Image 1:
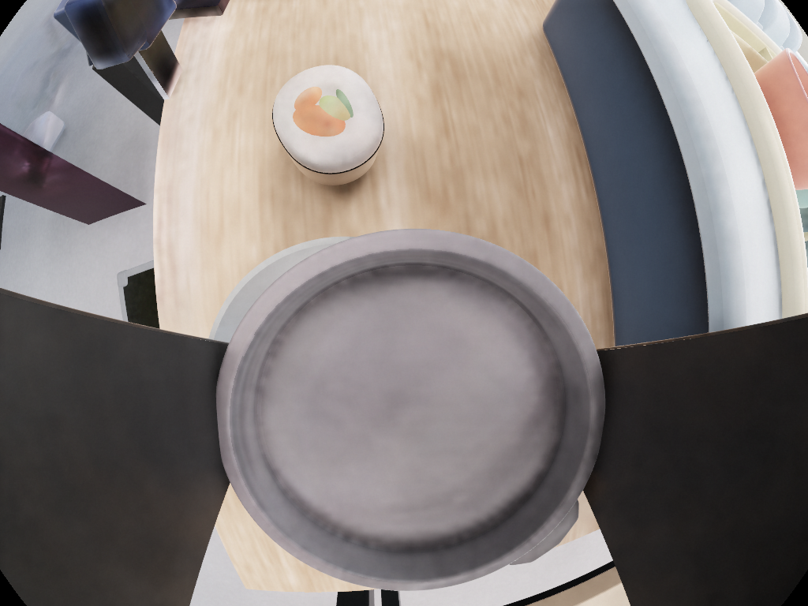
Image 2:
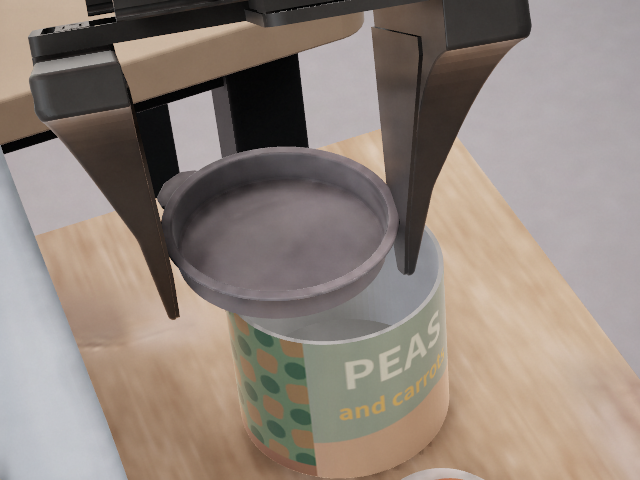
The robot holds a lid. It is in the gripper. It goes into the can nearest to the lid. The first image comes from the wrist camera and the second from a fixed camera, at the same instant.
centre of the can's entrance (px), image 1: x=344, y=394
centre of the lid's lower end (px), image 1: x=412, y=426
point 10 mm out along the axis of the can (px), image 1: x=339, y=410
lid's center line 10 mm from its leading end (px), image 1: x=416, y=449
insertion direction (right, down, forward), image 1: [-0.08, -0.01, 1.00]
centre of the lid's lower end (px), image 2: x=281, y=247
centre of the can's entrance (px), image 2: x=331, y=267
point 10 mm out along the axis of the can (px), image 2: x=328, y=240
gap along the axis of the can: 8.1 mm
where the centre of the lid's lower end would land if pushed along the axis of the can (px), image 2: x=284, y=268
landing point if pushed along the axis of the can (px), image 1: x=408, y=411
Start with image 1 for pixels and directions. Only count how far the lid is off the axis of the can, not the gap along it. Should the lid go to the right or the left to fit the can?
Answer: It should go to the left.
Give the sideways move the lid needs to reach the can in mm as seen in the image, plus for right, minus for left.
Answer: -12.9 mm
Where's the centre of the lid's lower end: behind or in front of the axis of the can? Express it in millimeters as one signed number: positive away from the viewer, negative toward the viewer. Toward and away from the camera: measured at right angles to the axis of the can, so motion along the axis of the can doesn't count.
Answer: 3.7
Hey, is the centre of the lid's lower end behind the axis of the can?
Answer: yes
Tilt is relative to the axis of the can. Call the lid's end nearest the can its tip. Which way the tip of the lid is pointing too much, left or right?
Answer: It points too much to the right.
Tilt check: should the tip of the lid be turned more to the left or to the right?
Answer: left
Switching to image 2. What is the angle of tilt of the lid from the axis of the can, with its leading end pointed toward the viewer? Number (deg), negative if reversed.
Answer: 0
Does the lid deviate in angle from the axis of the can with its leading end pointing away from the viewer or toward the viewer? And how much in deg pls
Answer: 0°
